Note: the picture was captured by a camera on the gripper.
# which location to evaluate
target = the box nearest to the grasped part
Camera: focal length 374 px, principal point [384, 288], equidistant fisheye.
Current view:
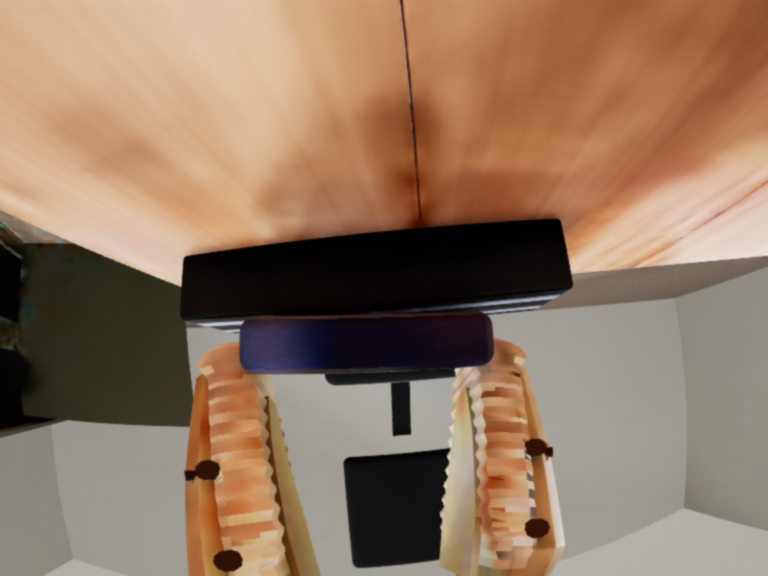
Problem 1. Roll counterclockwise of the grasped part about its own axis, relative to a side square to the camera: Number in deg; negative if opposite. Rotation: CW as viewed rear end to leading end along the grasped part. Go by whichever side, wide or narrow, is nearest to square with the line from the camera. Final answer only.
-3

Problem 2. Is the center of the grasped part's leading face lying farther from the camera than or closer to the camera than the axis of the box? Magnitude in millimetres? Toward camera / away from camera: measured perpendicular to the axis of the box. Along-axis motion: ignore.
Unclear from this view: probably between 33.0 mm closer and 20.0 mm closer. I'd look again from closer, or from another side.

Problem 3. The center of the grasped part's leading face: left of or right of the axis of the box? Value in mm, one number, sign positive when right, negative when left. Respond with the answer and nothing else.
-3.6

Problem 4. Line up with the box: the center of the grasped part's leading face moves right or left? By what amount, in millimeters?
right, 3.6 mm

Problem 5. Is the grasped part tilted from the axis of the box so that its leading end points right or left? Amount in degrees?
right, 1°

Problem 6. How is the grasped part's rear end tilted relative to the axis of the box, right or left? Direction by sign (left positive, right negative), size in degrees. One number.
1

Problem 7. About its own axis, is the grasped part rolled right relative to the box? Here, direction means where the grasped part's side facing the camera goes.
yes

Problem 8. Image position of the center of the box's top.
[372, 318]

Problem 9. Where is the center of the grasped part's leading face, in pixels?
[364, 324]

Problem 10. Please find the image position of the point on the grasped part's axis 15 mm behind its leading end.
[365, 364]

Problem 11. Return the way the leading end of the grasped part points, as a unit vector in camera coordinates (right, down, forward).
[-0.04, -0.98, 0.22]

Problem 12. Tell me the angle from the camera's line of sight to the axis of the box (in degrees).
82°

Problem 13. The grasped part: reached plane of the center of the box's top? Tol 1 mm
no

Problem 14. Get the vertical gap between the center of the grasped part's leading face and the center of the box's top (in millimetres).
6.1 mm

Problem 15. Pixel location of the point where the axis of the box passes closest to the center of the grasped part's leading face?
[373, 331]

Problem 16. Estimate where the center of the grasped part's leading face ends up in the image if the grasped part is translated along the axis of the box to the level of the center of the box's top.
[363, 307]

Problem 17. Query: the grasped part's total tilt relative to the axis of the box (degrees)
1°
